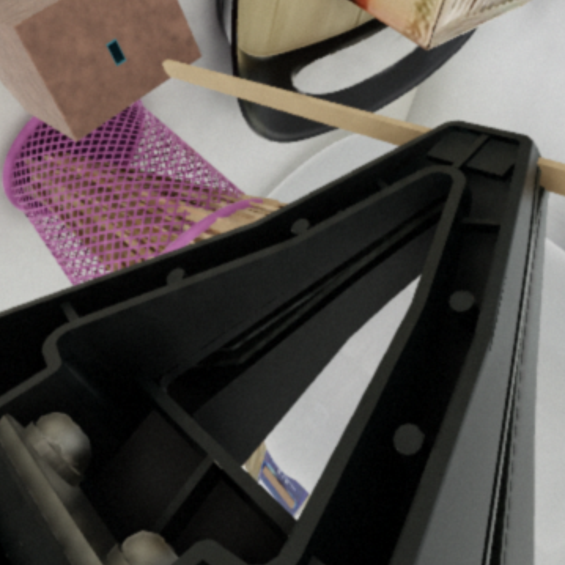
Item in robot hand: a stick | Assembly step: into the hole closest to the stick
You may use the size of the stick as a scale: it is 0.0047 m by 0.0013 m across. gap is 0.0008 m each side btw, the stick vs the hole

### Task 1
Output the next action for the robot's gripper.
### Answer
It's lined up and straight, so slide it straight in.
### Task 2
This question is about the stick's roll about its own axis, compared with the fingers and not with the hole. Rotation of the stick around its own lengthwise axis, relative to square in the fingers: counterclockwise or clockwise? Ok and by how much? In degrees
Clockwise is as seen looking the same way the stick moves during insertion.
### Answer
clockwise, 8°
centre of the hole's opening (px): (116, 52)
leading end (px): (166, 67)
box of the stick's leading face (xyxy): [160, 58, 171, 76]
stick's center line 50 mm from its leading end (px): (294, 103)
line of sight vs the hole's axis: 27°
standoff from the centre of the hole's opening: 29.9 mm
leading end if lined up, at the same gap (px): (167, 67)
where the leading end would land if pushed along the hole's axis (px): (115, 52)
